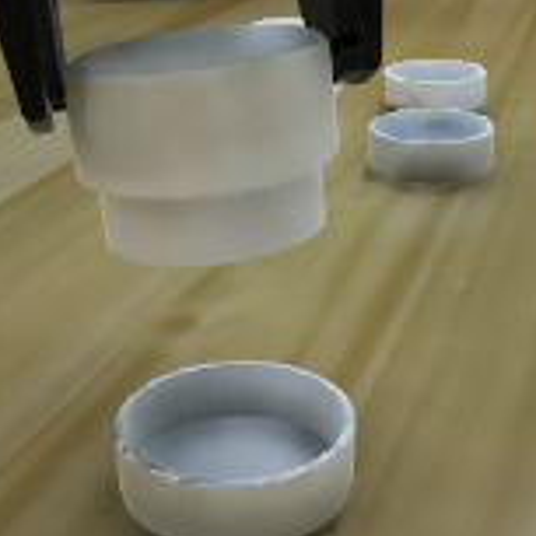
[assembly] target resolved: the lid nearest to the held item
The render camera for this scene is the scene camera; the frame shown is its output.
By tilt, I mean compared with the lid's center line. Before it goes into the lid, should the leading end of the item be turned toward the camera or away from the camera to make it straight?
away

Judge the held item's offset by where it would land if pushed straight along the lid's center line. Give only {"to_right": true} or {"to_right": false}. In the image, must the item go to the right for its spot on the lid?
{"to_right": true}

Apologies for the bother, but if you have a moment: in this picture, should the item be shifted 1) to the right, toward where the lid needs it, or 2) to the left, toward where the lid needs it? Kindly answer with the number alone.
1

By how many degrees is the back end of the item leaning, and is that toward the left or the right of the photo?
3°, toward the left.

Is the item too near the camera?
No

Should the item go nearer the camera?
Yes

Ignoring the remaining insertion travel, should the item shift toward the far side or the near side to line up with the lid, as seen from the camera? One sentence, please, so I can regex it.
It should shift toward the near side.
